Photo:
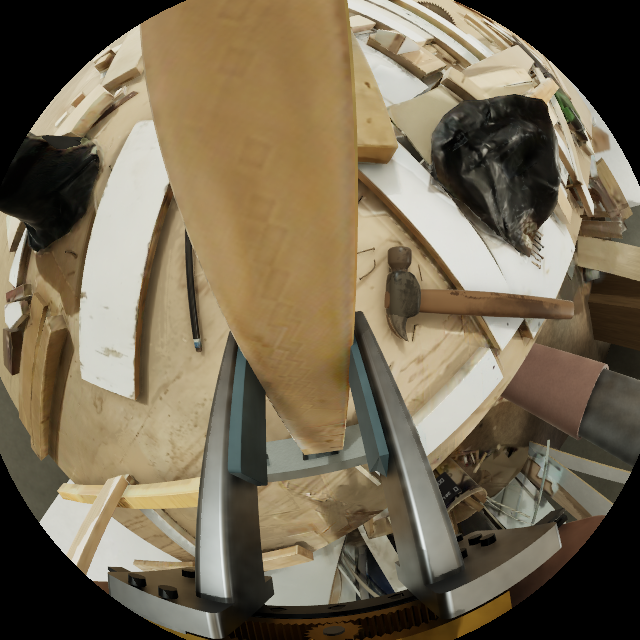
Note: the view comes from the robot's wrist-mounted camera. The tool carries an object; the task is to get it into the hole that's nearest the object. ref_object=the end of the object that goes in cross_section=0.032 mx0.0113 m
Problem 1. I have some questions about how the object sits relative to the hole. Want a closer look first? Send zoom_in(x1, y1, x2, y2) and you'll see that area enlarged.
zoom_in(260, 360, 400, 500)
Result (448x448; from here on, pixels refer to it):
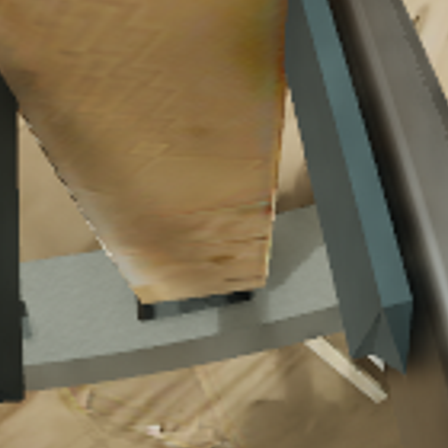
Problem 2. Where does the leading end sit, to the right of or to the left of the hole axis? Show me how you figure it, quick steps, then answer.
Leading end at (200, 275), hole at (192, 291)
Gap along the axis ≈ 19.7 mm
Pushed straight in, it lands at (205, 294)
Its miss has a component of 11.8 px right
Scale that way ≈ 3.61 px/mm
Offset = 11.8 / 3.61 = 3.3 mm
Final answer: Right
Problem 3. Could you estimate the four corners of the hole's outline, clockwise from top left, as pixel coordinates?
(131, 283), (244, 260), (254, 298), (138, 322)
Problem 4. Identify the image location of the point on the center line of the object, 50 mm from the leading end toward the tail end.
(187, 225)
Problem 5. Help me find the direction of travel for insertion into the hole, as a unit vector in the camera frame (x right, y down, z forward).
[0.08, 0.72, 0.69]
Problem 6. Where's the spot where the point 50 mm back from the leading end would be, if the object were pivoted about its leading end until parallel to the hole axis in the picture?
(183, 207)
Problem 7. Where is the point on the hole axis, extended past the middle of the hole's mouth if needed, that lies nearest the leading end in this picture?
(186, 272)
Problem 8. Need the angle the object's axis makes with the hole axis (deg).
5°
